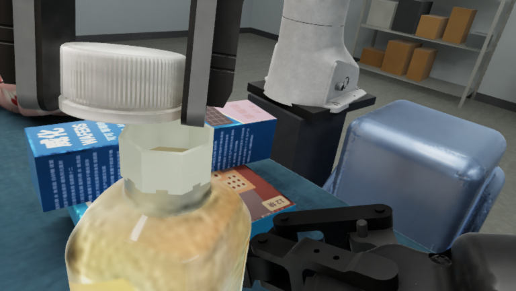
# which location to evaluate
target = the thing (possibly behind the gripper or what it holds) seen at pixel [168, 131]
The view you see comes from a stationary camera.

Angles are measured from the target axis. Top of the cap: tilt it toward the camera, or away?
Toward
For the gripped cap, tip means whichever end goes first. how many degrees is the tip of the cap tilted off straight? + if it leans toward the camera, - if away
+9°
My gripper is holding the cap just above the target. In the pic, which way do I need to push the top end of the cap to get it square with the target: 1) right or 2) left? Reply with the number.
2
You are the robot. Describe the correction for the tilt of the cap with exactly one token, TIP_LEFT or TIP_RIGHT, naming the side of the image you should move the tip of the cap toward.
TIP_RIGHT
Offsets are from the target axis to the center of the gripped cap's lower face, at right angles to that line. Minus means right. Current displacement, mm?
12.6 mm
